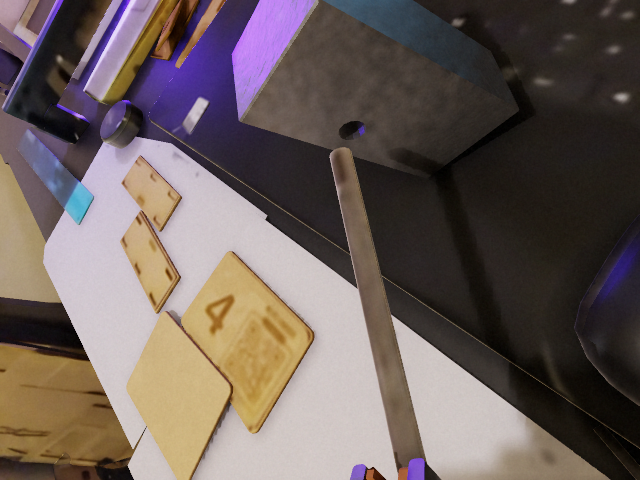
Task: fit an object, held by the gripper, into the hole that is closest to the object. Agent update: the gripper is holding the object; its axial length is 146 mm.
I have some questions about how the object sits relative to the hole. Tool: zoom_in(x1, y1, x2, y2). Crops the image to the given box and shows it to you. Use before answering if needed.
zoom_in(250, 90, 390, 230)
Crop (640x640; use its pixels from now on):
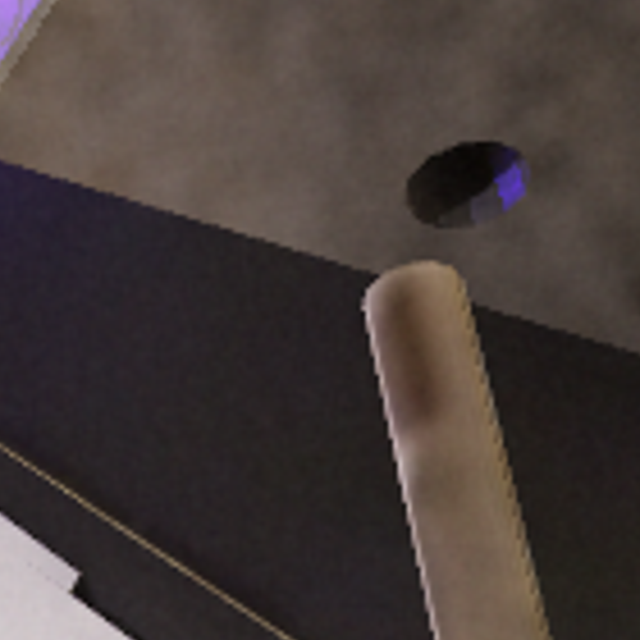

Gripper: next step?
Shift the object 6.2 mm right and 5.1 mm to the far side. Then guide it straight in.
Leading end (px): (413,293)
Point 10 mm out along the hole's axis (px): (491,282)
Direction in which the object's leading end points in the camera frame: [-0.17, -0.90, 0.41]
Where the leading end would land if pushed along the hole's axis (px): (383,166)
